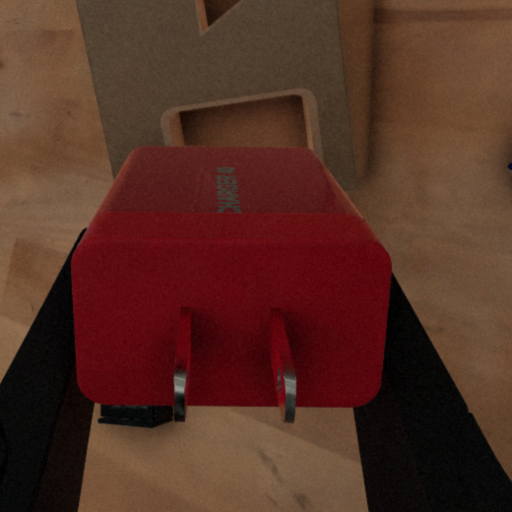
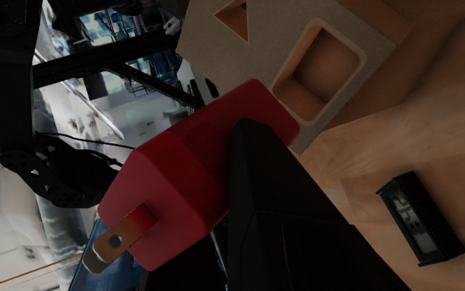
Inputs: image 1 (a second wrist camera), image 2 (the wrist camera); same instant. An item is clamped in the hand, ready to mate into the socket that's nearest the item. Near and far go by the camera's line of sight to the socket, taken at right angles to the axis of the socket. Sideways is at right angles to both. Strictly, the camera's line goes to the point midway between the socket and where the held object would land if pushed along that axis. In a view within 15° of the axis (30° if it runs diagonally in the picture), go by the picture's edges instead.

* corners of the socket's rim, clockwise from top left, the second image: (313, 20), (364, 58), (309, 124), (269, 92)
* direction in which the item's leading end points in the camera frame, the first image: [0.00, -0.24, 0.97]
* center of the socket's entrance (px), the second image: (311, 77)
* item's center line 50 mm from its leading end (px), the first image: (229, 308)
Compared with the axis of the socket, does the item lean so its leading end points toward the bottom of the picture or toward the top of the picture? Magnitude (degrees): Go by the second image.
down, 1°
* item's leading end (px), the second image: (245, 134)
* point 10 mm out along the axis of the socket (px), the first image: (241, 151)
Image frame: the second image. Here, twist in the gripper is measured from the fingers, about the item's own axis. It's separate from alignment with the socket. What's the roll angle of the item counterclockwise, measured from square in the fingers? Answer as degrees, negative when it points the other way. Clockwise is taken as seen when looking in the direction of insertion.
1
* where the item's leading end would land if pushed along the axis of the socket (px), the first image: (231, 143)
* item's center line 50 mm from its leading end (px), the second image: (156, 209)
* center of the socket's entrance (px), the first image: (242, 144)
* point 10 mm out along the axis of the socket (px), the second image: (302, 84)
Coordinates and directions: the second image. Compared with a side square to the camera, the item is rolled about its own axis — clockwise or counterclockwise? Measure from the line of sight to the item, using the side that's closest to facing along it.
counterclockwise
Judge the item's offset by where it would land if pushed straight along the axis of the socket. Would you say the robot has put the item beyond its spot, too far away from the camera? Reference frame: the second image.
Yes
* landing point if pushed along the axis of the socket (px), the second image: (306, 81)
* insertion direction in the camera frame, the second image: [0.57, -0.49, 0.66]
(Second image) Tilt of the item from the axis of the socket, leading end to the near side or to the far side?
far side
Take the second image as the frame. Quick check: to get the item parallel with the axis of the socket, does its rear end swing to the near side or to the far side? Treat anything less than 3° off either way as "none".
far side
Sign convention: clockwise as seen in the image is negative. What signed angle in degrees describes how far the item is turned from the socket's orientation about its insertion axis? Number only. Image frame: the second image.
-10
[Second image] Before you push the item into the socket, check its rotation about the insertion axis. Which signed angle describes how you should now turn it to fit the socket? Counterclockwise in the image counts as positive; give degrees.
+10°
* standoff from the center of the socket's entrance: 57.1 mm
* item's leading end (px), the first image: (222, 200)
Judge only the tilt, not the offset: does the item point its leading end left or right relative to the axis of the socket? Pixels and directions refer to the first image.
left
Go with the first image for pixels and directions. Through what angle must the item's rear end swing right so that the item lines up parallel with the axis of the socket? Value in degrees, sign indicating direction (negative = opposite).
-4
